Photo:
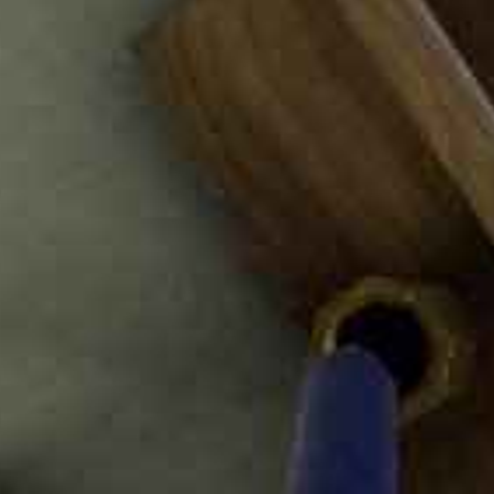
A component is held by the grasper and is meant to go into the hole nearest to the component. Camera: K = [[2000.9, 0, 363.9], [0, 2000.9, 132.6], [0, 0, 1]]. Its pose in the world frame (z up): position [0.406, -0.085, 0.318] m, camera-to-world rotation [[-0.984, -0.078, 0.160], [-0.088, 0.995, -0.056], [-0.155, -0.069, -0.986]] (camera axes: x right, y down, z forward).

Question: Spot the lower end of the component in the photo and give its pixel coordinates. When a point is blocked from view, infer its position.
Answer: (350, 353)
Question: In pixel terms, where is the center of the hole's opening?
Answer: (379, 352)
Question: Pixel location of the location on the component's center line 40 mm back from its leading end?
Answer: (343, 470)
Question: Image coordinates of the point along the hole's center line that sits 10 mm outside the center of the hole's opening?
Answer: (366, 356)
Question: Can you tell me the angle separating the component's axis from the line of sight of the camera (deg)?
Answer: 17°
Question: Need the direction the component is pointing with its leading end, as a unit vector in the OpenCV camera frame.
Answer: [0.01, -0.18, 0.98]
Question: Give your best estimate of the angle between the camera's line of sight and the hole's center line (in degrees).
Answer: 9°
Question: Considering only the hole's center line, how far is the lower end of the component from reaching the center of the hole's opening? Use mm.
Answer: Can't tell exactly from nearly end-on: about 0 to 20 mm. A side view would help.
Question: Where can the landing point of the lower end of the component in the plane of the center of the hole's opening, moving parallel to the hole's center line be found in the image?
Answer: (351, 353)
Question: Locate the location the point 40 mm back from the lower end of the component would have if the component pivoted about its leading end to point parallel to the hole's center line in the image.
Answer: (285, 369)
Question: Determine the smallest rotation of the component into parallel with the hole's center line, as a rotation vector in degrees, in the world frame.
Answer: [14, 9, 0]
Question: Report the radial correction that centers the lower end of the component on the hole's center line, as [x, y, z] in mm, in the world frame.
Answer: [-3.4, -0.4, 0.0]
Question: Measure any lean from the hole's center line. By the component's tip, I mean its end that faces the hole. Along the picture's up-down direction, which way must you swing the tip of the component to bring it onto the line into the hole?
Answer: Downward
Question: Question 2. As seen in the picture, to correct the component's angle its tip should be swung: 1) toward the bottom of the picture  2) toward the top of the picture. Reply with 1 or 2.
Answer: 1
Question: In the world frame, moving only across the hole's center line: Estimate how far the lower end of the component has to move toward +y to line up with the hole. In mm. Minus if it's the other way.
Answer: -0.4
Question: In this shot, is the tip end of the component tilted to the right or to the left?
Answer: It's tilted to the left.
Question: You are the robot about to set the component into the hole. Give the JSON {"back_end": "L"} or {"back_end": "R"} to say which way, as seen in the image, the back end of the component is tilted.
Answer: {"back_end": "R"}
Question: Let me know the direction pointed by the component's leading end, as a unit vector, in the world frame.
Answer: [0.16, -0.24, -0.96]
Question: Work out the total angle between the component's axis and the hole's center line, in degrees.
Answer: 17°
